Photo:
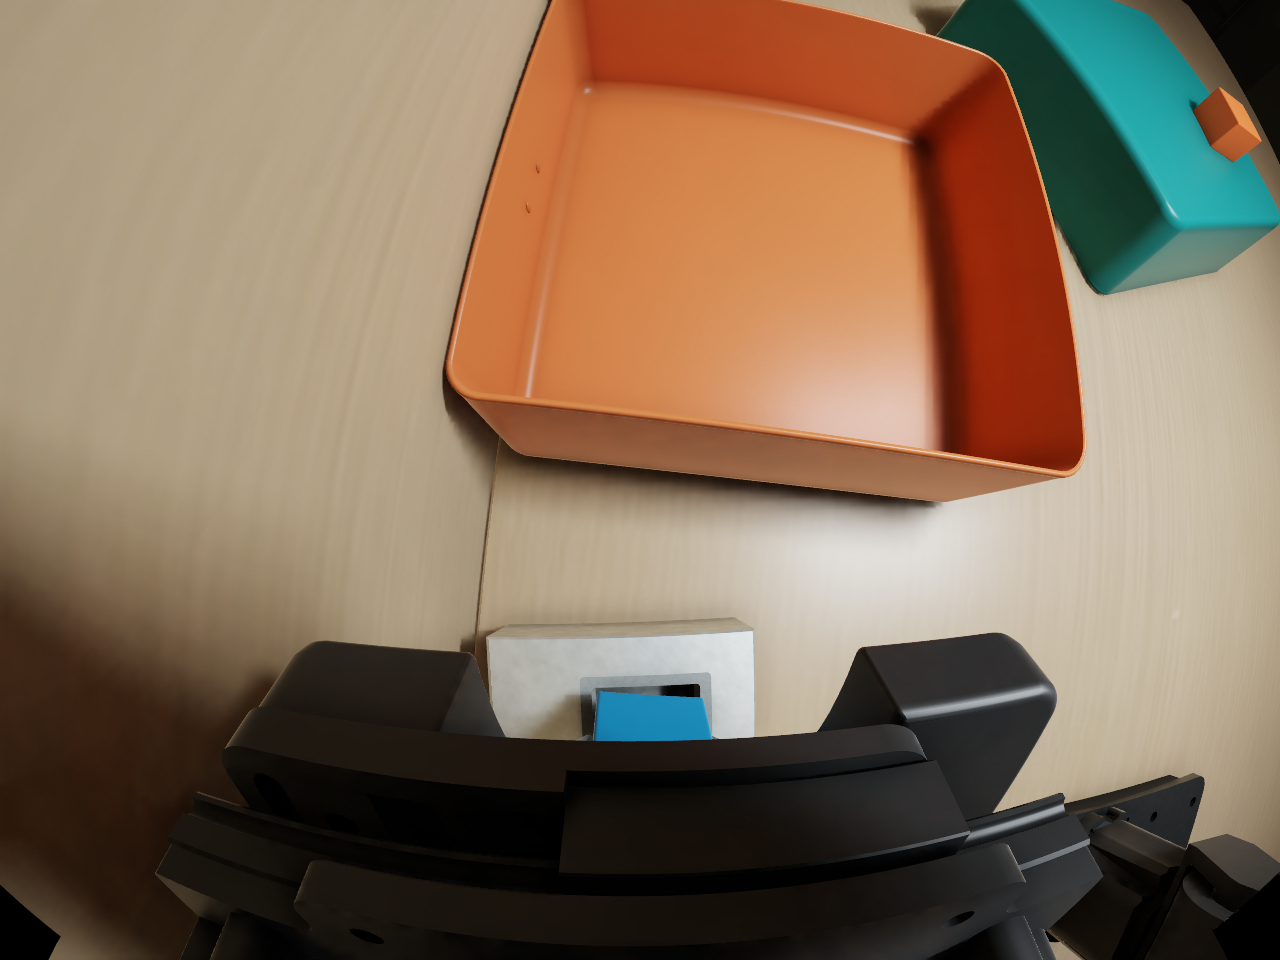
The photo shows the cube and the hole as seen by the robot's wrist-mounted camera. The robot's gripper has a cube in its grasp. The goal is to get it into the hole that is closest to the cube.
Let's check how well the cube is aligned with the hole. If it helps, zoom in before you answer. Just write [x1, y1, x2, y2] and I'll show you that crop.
[540, 630, 760, 850]
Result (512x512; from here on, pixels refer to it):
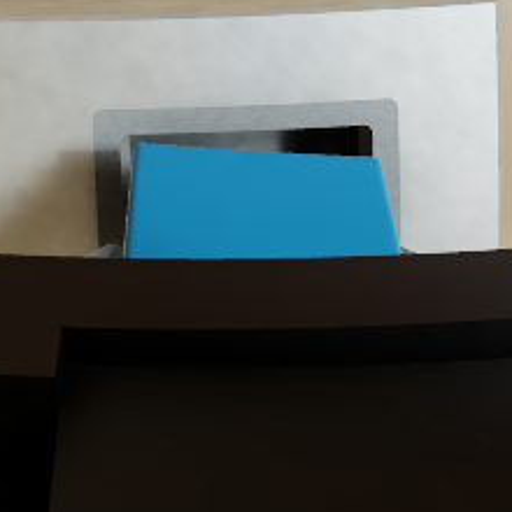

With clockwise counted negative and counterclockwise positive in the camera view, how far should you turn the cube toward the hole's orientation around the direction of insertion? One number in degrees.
+7°

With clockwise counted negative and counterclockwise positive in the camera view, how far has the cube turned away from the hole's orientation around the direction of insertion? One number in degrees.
-7°

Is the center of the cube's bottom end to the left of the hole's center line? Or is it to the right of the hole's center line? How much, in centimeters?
0.0 cm

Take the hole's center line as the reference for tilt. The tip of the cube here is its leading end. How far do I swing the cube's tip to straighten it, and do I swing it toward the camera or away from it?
17°, away from the camera

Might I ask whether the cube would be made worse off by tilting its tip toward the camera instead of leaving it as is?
Yes

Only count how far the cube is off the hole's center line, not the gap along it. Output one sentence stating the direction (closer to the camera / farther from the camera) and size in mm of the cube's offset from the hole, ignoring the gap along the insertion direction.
The cube is 3 mm closer to the camera.

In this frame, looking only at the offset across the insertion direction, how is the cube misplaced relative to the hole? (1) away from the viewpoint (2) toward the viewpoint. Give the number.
2

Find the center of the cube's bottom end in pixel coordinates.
(246, 245)

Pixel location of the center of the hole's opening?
(250, 248)

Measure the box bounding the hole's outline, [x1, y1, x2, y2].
[119, 124, 377, 362]

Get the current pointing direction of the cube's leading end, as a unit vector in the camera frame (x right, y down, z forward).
[-0.02, -0.17, 0.99]

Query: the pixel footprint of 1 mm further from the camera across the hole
7.0

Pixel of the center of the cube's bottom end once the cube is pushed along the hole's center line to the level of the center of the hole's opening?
(244, 226)
